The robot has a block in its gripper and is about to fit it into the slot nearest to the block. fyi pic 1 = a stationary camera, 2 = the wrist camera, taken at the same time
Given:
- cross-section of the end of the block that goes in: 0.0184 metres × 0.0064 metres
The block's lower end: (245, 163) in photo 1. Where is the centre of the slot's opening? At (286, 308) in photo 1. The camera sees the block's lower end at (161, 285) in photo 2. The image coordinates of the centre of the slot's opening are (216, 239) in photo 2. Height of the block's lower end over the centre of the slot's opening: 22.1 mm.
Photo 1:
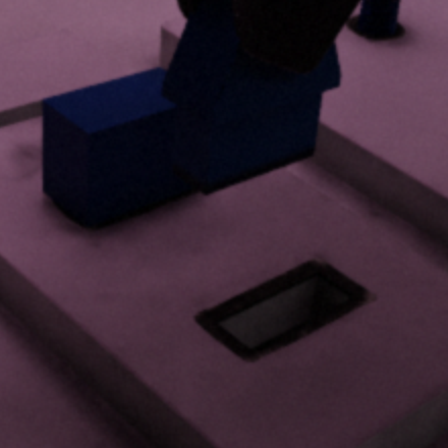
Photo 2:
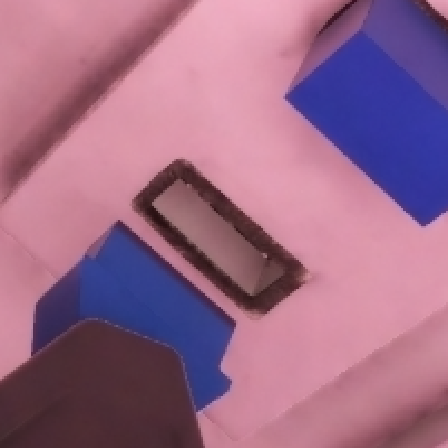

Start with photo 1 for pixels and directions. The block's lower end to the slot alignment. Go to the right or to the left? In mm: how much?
7.4 mm right

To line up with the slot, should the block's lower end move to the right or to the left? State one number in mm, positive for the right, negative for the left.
7.4
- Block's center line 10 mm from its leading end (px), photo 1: (253, 93)
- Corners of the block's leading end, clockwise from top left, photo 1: (172, 172), (281, 135), (314, 155), (205, 195)
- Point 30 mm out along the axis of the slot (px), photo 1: (309, 116)
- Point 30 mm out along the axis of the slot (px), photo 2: (145, 376)
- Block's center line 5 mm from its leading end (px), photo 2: (149, 310)
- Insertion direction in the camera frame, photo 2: [0.40, -0.45, 0.80]
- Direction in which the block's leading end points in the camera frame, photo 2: [0.38, -0.47, 0.80]
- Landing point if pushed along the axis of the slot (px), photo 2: (213, 192)
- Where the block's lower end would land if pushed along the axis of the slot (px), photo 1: (232, 302)
